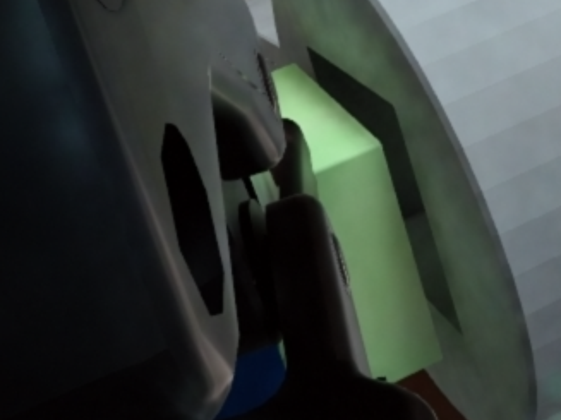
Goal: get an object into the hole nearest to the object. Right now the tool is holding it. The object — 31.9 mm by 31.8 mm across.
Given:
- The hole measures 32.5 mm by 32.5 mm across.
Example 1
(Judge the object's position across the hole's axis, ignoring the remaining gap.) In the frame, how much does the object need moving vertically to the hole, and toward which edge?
1.8 mm, toward the top edge
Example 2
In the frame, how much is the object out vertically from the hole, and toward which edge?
1.8 mm, toward the bottom edge
